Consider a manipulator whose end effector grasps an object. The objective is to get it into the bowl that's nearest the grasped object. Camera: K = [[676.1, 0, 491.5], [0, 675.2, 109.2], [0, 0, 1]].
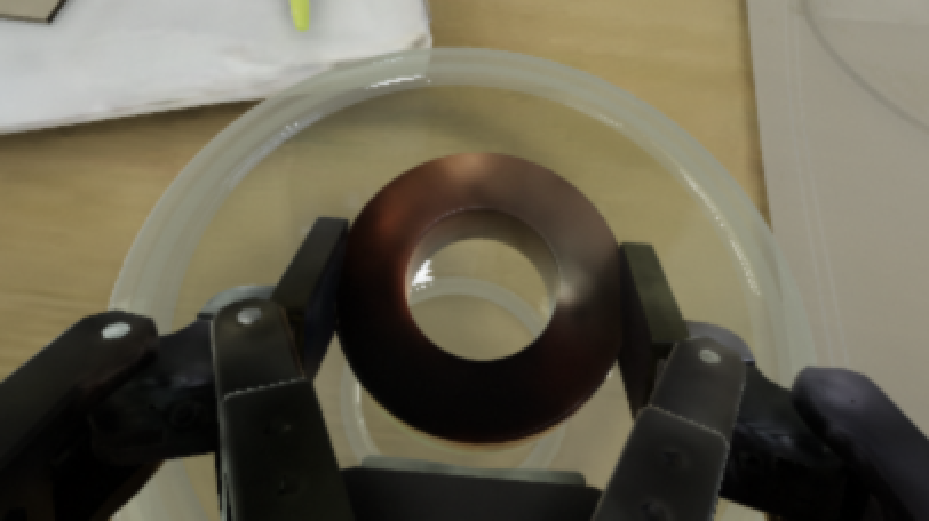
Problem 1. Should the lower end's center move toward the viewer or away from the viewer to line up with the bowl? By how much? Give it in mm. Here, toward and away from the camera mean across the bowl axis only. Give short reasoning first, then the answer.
Lower end at (478, 305), bowl at (475, 291)
Gap along the axis ≈ 5.9 mm
Pushed straight in, it lands at (476, 315)
Its miss has a component of 23.3 px toward the viewer
Scale that way ≈ 3.74 px/mm
Offset = 23.3 / 3.74 = 6.2 mm
Final answer: 6.2 mm away

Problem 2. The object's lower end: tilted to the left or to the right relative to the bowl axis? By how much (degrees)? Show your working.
Lower end at (478, 305)
10 mm back along its center line: (480, 292)
If it were straight, that would be at (482, 288)
The difference has a component of 1.1 px to the left
At about 4.3 px/mm, that's 1.1 / 4.3 = 0.3 mm
Its rear end leans asin(0.3 / 10) = 2° that way, so its lower end points to the right
Final answer: 2° right

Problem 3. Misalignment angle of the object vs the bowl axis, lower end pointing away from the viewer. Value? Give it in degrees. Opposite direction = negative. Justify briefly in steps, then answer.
If it were straight, the object would be seen about 24° from end-on
It's seen about 17° from end-on
Its rear end leans 24 - 17 = 7° toward the viewer, so its lower end points away from the viewer
Final answer: 7

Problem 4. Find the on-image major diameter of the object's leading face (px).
272

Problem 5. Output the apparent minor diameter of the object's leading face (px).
269

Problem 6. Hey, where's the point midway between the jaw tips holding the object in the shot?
(482, 259)

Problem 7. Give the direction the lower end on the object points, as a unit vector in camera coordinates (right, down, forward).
[-0.06, 0.55, 0.83]

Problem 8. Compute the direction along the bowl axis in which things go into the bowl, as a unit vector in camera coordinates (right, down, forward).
[-0.10, 0.63, 0.77]

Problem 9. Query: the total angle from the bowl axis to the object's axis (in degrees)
6
